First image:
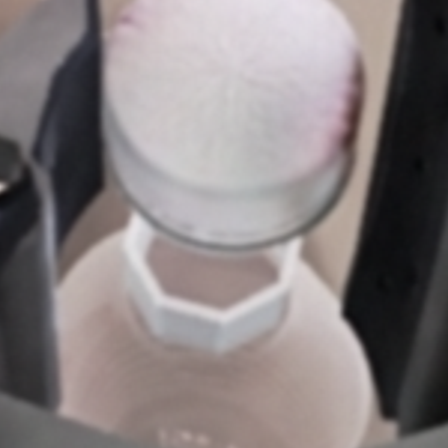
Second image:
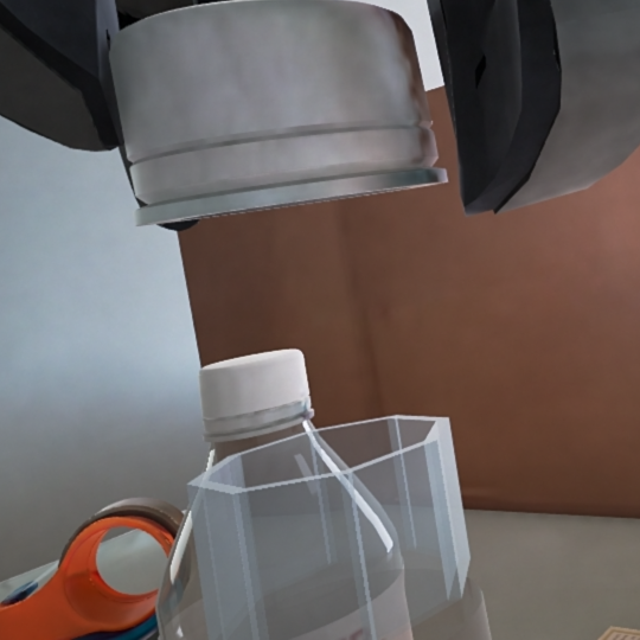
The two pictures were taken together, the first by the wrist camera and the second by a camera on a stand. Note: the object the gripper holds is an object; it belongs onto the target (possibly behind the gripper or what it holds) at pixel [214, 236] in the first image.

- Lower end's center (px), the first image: [231, 134]
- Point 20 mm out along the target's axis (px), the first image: [220, 178]
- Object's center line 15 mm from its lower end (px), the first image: [236, 85]
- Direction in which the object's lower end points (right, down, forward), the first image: [0.04, 0.54, 0.84]
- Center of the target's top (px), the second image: [327, 448]
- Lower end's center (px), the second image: [301, 202]
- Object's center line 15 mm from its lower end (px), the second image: [280, 72]
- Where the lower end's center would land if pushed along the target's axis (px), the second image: [336, 440]
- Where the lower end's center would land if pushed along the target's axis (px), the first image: [221, 219]
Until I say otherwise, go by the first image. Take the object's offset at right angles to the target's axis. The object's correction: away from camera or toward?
Toward the camera.
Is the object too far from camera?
Yes
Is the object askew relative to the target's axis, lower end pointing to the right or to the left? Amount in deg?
Right, 0.3 deg
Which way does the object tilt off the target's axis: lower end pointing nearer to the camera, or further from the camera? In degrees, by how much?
Further, 5.1 deg
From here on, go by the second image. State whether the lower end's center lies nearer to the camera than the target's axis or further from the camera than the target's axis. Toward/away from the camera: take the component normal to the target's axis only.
Further
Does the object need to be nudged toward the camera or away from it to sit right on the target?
Toward it
